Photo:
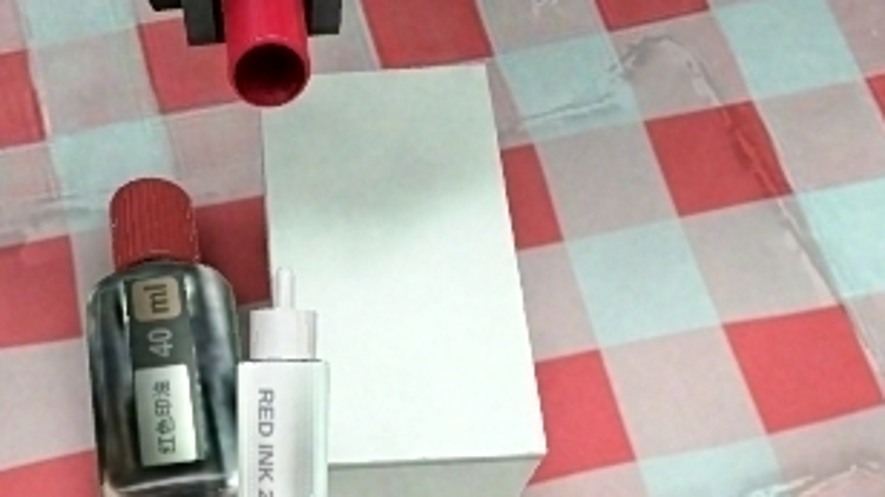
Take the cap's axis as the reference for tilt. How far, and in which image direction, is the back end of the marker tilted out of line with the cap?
6° to the left

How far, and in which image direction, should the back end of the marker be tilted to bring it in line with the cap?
6° to the right

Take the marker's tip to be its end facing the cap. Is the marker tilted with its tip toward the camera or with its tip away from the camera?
It's tilted 28° with its tip toward the camera.
